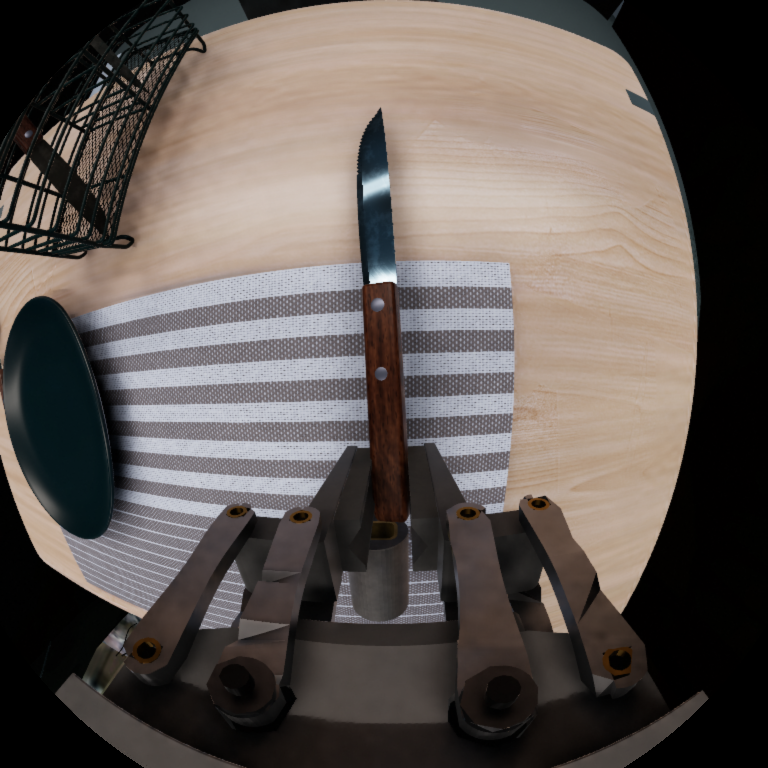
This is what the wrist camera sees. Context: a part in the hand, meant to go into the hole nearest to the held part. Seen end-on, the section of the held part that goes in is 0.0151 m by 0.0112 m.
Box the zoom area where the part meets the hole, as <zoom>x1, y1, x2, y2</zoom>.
<zoom>280, 400, 450, 570</zoom>
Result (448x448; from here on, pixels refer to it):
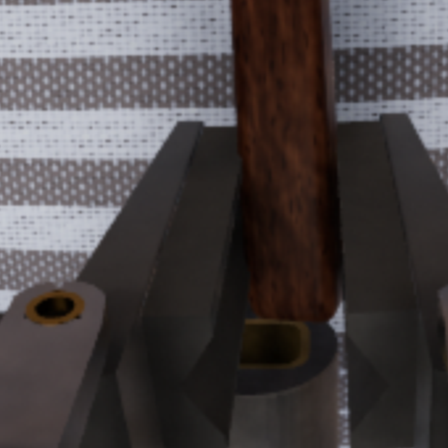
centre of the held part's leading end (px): (297,314)
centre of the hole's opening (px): (252,343)
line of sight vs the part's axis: 64.4 degrees
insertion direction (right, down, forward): [0.04, 0.99, 0.15]
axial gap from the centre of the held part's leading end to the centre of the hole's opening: 0.56 cm
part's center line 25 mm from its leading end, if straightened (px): (292,179)
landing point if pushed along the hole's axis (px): (298,341)
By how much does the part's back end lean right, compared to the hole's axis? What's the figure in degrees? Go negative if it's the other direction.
-0.8
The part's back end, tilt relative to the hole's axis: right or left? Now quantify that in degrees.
0.8 degrees left
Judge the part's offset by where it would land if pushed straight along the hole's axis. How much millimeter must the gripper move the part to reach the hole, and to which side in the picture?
7.6 mm to the left
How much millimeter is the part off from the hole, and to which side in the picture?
7.6 mm to the right
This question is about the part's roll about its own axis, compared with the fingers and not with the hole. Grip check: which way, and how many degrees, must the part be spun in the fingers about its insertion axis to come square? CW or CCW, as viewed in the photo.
CCW 13.4°
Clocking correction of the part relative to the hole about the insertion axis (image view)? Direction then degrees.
CCW 13.7 deg
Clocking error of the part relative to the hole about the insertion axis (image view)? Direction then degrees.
CW 13.7 deg
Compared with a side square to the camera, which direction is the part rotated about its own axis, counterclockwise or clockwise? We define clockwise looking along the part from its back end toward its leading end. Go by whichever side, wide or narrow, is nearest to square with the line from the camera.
clockwise
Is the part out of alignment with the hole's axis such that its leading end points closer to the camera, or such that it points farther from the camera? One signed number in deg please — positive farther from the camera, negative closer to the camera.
-8.0
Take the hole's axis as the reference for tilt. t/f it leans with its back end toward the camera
false
